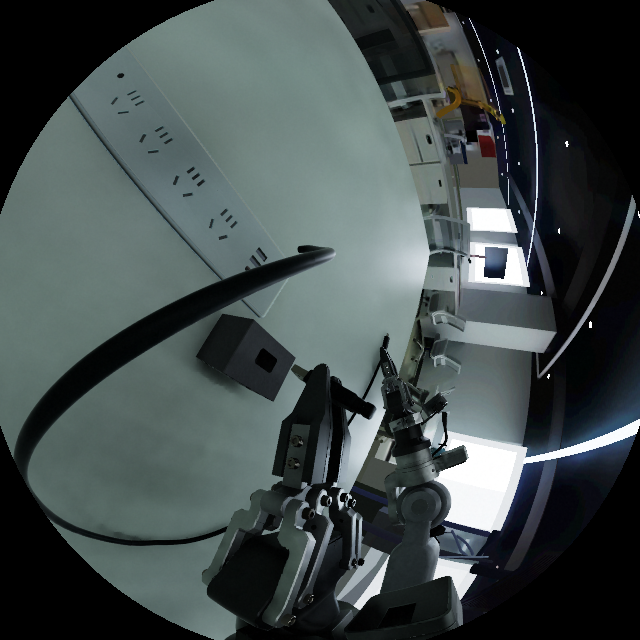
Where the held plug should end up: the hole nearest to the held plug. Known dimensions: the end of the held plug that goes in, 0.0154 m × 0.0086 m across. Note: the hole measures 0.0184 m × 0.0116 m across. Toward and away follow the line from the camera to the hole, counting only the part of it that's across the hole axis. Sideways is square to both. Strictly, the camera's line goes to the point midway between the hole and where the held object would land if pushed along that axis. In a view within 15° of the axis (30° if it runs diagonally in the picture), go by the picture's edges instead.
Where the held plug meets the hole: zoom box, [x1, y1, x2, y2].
[180, 270, 380, 470]
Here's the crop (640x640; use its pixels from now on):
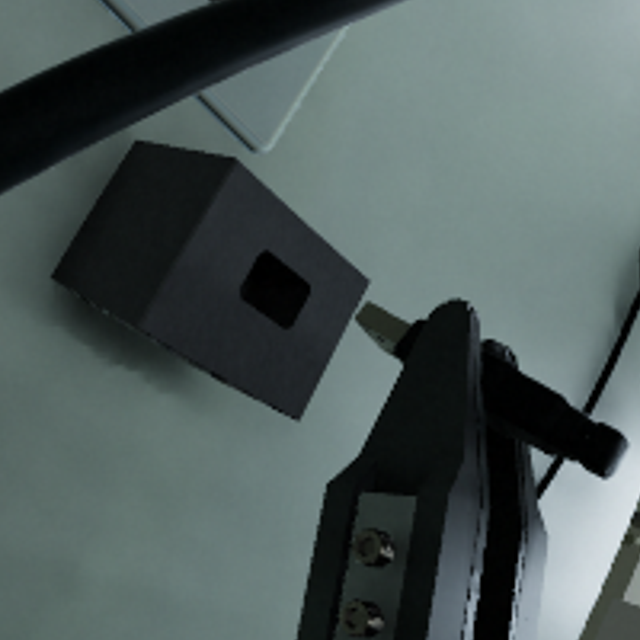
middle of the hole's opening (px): x=276, y=291
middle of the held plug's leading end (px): x=374, y=325
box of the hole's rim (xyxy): [236, 246, 313, 332]
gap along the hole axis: 2.7 cm
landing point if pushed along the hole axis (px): x=281, y=293
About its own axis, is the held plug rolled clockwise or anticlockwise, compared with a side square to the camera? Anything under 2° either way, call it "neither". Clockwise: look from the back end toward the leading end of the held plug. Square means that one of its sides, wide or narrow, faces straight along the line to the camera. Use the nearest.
clockwise
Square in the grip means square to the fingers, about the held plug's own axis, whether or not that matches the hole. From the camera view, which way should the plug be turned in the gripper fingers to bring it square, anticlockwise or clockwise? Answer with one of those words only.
anticlockwise
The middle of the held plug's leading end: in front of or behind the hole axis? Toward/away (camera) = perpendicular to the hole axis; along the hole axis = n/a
behind
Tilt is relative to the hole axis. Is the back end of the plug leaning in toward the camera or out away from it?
toward
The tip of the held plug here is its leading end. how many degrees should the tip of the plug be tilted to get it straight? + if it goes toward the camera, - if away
+2°
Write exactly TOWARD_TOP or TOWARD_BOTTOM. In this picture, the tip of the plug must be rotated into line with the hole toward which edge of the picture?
TOWARD_BOTTOM
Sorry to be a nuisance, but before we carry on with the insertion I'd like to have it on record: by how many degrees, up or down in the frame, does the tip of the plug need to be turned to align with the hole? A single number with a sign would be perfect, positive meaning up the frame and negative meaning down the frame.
-9°
